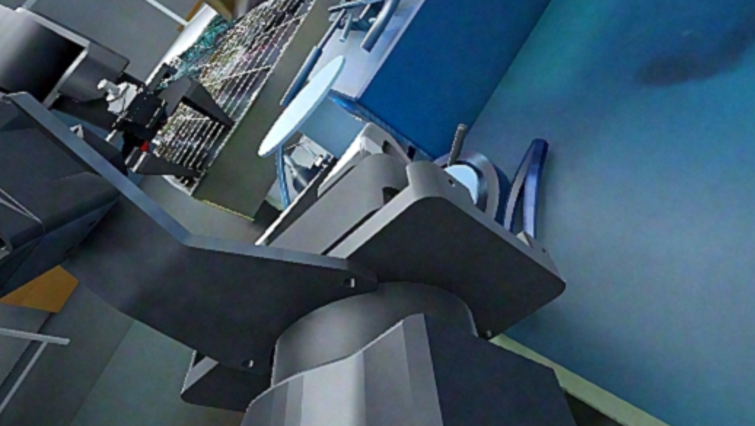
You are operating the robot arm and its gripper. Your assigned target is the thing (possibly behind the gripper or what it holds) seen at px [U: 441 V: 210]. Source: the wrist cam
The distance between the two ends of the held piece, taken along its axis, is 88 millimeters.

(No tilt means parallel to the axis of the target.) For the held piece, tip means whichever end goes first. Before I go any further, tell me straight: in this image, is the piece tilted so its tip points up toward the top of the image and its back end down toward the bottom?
No

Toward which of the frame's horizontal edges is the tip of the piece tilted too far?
Toward the bottom edge

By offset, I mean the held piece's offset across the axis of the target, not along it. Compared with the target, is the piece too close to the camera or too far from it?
Too close

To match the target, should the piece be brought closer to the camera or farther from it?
Farther

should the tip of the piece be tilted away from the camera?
yes
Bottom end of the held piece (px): (438, 208)
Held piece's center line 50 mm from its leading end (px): (368, 154)
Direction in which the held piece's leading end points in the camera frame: [0.67, 0.58, 0.46]
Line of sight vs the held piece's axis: 58.6°
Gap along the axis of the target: 8 mm
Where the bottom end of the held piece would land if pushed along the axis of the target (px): (447, 214)
